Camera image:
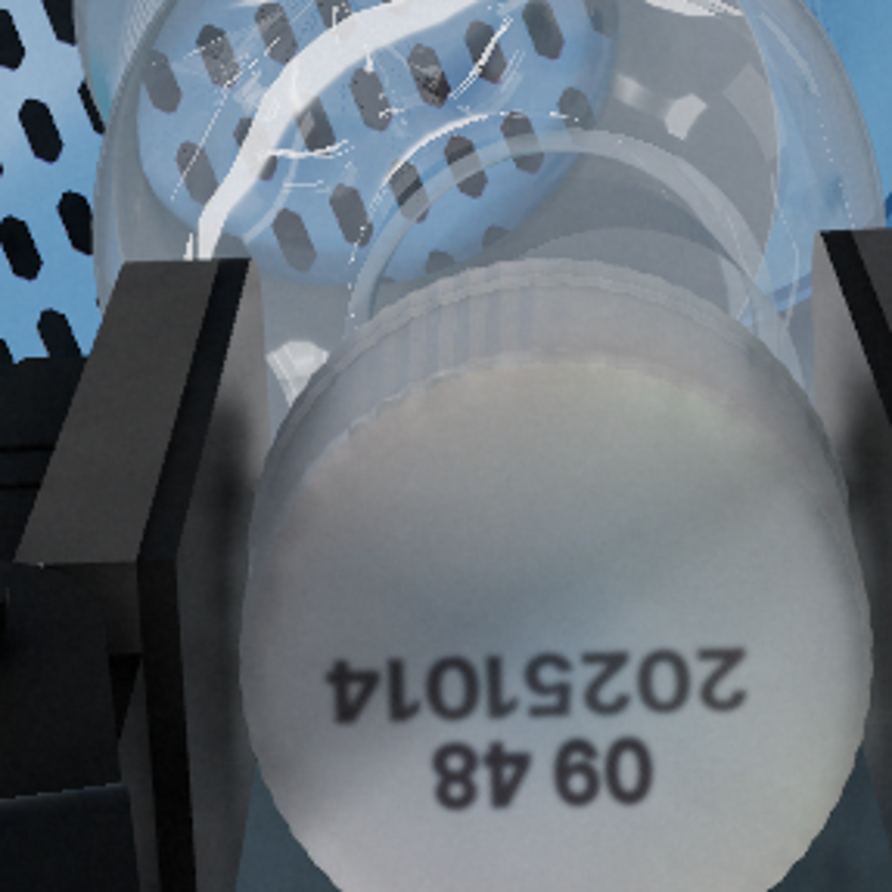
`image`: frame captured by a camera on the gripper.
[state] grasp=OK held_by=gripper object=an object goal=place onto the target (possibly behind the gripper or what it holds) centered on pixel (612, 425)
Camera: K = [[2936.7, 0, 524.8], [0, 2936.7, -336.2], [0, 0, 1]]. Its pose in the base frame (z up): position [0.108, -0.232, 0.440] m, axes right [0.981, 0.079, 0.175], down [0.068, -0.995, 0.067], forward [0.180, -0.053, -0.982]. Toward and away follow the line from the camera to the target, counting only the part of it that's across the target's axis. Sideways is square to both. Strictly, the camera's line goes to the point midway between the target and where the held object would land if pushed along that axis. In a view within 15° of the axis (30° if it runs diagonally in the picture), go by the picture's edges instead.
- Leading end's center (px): (551, 557)
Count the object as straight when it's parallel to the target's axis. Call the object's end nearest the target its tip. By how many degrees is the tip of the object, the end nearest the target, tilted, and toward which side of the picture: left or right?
8° to the right
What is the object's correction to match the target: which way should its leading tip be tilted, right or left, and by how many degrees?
Left, 8 degrees
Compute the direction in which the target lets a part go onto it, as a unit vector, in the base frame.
[0.00, 0.00, -1.00]
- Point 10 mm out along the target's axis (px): (646, 479)
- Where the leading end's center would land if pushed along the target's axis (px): (452, 359)
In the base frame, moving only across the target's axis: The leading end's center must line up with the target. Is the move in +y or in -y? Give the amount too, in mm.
-y, 4 mm
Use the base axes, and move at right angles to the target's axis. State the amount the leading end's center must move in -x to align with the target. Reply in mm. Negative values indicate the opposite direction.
-10
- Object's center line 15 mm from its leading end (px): (556, 671)
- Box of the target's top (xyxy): [414, 229, 805, 618]
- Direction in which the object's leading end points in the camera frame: [0.00, -0.04, 1.00]
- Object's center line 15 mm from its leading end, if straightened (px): (613, 678)
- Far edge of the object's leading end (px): (697, 819)
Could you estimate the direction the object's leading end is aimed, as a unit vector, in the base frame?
[0.17, -0.02, -0.98]
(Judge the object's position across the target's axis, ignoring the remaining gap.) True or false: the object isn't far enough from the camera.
True
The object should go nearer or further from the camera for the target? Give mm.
Further, 9 mm.
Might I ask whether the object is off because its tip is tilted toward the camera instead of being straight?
No
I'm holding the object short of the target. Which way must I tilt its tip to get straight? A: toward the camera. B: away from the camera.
A
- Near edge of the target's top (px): (515, 256)
